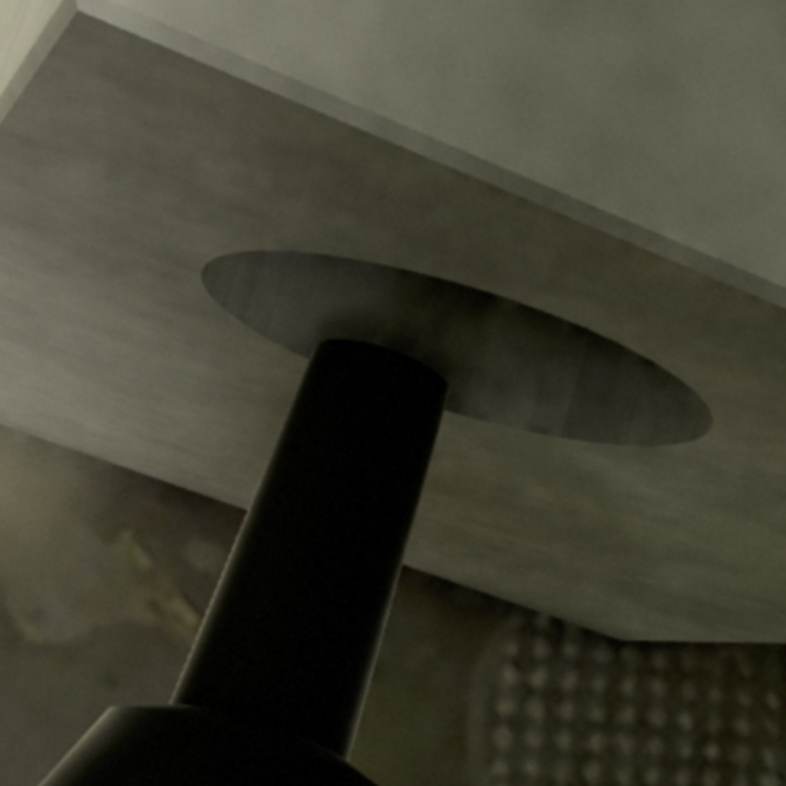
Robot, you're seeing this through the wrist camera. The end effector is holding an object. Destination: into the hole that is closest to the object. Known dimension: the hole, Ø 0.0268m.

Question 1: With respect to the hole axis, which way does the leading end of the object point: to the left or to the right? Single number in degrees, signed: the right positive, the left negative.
+1

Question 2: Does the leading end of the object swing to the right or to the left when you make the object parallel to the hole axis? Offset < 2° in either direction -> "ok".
ok

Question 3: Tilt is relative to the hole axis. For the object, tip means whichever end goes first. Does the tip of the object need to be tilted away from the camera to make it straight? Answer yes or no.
no

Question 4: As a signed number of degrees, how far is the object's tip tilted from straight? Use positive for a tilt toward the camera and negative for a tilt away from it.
-6°
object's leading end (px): (381, 371)
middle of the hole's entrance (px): (455, 356)
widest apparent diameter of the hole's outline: 533 px
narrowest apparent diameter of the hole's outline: 125 px
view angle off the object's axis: 71°
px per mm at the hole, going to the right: 19.7
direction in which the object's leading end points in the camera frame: [0.28, -0.88, 0.39]
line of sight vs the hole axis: 76°
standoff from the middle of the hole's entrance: 1.8 mm
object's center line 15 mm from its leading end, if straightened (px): (290, 660)
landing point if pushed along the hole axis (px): (391, 338)
